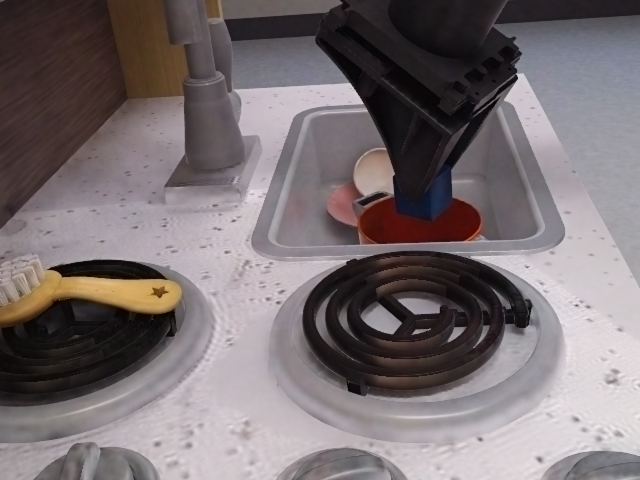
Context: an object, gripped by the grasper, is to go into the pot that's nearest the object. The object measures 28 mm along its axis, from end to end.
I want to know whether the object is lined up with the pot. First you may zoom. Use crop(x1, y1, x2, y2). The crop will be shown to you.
crop(300, 100, 570, 370)
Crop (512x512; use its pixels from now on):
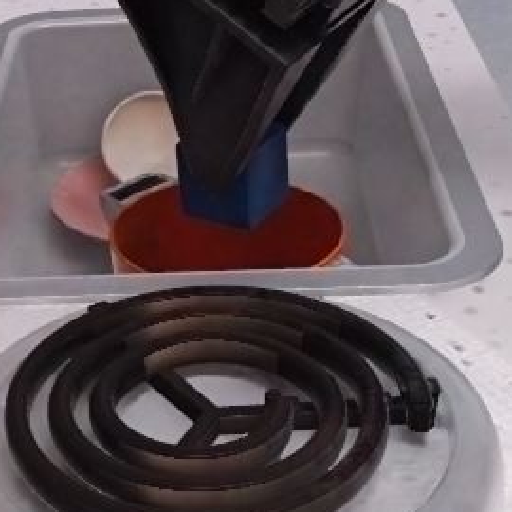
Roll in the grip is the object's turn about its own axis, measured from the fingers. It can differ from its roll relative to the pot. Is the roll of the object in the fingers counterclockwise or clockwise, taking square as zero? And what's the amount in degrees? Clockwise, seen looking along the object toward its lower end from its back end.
0°
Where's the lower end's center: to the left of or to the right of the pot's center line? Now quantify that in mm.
3.5 mm right
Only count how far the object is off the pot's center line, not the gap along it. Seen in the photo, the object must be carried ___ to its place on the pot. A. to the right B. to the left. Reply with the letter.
B
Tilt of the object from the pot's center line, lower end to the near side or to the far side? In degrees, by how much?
2° to the far side
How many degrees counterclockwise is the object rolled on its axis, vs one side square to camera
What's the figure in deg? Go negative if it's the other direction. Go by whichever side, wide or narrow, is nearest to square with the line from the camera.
-33
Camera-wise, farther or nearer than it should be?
Nearer
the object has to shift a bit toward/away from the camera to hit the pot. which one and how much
away, 4.8 mm
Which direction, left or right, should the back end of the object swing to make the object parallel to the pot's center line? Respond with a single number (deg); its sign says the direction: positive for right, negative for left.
3
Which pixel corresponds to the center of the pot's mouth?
(226, 227)
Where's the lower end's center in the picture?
(235, 206)
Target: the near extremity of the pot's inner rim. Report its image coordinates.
(226, 285)
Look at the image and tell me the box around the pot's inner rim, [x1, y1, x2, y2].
[112, 178, 341, 284]
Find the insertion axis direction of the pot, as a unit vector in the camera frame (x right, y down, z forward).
[0.08, 0.87, 0.49]
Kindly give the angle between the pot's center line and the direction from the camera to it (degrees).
62
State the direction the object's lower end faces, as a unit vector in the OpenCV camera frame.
[0.13, 0.85, 0.52]
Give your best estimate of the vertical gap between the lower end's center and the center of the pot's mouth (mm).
11.0
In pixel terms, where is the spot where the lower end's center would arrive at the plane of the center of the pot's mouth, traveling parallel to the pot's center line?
(236, 233)
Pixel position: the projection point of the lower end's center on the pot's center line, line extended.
(225, 200)
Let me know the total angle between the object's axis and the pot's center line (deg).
4
